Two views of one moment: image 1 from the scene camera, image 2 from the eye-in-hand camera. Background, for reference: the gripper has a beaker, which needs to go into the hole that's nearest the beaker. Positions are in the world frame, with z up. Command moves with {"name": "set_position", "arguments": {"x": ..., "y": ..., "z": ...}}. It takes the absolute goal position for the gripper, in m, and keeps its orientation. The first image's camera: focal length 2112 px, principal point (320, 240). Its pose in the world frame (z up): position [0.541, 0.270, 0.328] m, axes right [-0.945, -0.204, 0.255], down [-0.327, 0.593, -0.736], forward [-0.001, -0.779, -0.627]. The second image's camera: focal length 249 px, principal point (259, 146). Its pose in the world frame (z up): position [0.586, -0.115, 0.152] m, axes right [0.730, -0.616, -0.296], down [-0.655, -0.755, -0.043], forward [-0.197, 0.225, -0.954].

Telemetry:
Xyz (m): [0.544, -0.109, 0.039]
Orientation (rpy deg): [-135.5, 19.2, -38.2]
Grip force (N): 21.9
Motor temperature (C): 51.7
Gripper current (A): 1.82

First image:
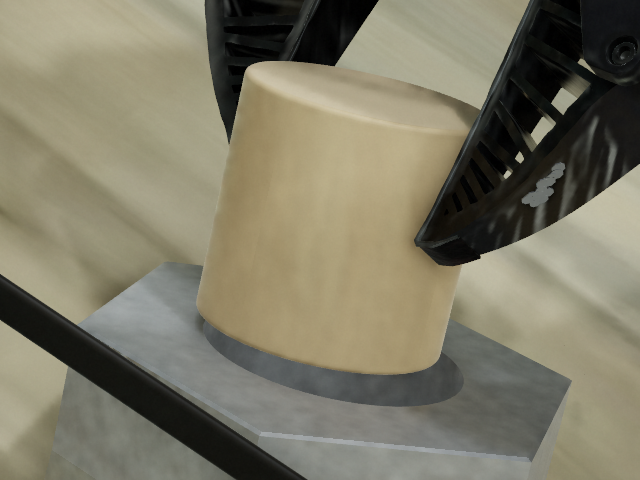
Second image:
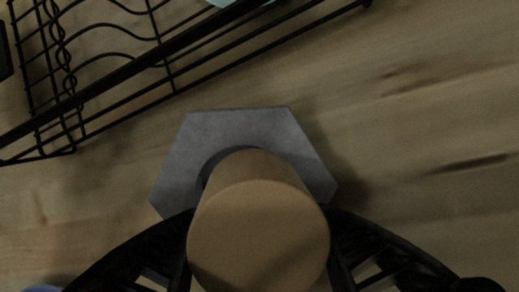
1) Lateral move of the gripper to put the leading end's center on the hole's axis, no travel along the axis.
{"name": "set_position", "arguments": {"x": 0.539, "y": -0.106, "z": 0.041}}

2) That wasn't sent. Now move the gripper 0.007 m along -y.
{"name": "set_position", "arguments": {"x": 0.544, "y": -0.116, "z": 0.039}}
